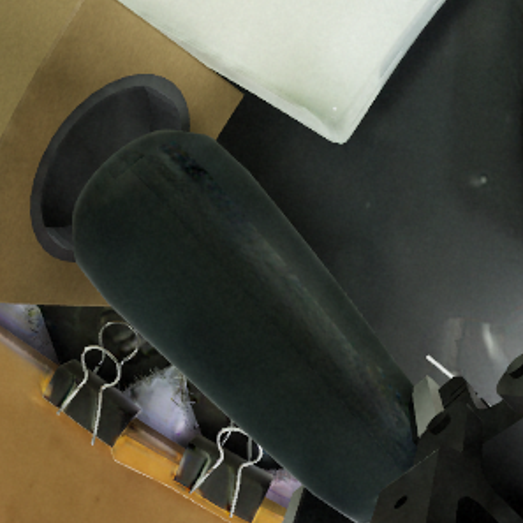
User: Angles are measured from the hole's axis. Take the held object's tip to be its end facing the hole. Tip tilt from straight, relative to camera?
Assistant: 9° toward the camera.

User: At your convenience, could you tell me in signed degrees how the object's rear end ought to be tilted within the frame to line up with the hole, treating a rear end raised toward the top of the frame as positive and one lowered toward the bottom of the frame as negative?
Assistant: +11°
